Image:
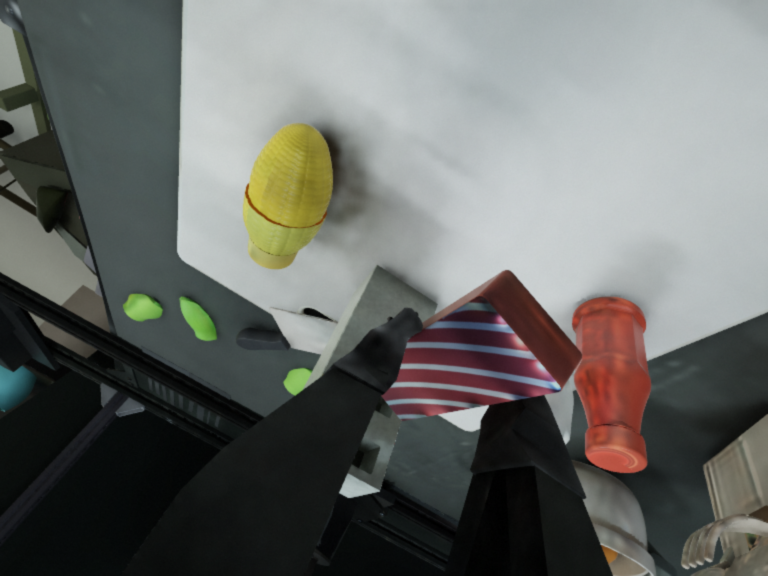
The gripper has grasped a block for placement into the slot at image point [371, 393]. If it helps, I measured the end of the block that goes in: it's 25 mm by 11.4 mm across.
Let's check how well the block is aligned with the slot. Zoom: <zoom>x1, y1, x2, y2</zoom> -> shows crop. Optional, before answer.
<zoom>250, 220, 580, 550</zoom>
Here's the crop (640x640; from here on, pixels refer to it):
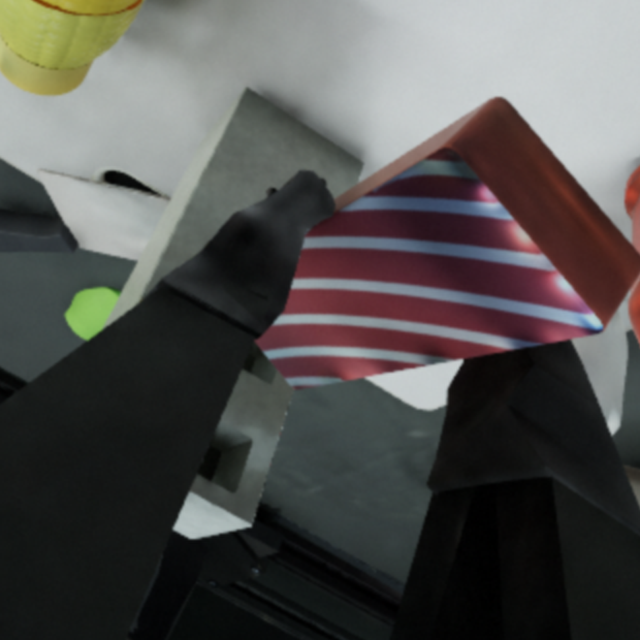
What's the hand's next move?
Swing the block's back end 5 degrees to the right and 9 degrees toward the top of the picture, pivoting on its leading end. Roll it 22 degrees anticlockwise, as seen from its back end. Shift the block 9.1 mm to the right and 8.8 mm toward the top of the picture. Then guide it straight in.
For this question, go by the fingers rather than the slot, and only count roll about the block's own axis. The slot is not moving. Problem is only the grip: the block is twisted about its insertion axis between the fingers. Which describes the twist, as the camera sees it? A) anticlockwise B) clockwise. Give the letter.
B
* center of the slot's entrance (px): (234, 336)
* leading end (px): (271, 320)
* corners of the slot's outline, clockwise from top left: (198, 288), (286, 340), (271, 385), (179, 332)
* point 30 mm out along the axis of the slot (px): (296, 295)
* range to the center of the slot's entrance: 18.4 cm
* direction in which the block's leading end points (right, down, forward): [-0.38, 0.38, 0.85]
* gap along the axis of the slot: 36.0 mm
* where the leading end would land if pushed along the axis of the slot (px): (198, 368)
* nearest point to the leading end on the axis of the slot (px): (310, 285)
